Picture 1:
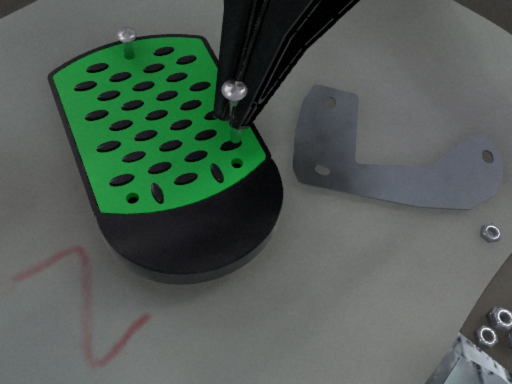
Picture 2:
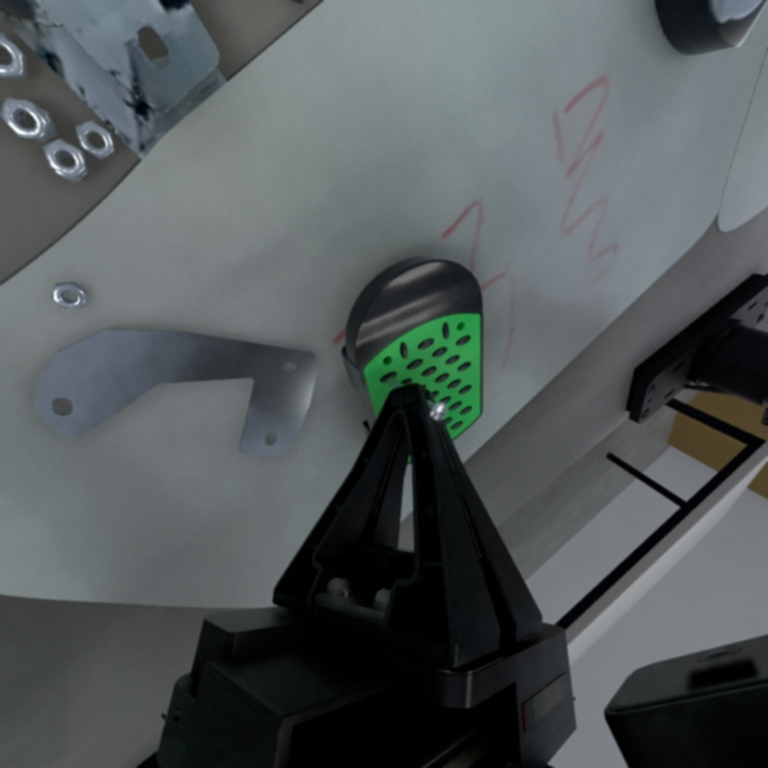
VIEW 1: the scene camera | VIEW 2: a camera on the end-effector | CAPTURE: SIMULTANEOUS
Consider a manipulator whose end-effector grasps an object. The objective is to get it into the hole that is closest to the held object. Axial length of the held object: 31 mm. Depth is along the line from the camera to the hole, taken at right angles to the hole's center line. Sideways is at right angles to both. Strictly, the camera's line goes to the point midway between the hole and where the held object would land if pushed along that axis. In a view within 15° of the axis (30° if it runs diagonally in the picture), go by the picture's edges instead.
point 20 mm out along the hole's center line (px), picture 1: (240, 128)
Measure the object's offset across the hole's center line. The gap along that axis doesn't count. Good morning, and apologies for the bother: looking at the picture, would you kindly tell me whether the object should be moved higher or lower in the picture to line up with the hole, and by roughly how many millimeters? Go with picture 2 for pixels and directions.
Higher, by 5 mm
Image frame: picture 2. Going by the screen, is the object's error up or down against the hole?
The error is down on the screen.
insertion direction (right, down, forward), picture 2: [-0.48, -0.48, 0.74]
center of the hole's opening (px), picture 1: (237, 163)
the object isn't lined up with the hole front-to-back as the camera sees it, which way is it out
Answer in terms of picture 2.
back, away from the camera
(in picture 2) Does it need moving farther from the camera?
No.
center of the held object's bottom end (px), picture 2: (390, 381)
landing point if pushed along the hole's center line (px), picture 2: (385, 376)
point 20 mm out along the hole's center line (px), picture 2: (413, 383)
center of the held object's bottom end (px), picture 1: (235, 138)
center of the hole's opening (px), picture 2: (387, 361)
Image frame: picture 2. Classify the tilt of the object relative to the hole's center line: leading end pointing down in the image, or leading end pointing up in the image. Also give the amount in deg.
down, 7 deg
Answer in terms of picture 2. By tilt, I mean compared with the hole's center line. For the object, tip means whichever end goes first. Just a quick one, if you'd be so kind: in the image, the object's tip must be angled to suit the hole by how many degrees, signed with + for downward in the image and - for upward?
-7°
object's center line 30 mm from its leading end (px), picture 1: (234, 88)
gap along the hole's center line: 5 mm
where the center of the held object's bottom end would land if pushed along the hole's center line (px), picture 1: (235, 146)
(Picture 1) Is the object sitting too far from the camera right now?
Yes
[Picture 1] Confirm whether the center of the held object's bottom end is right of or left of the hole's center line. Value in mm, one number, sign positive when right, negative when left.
-1
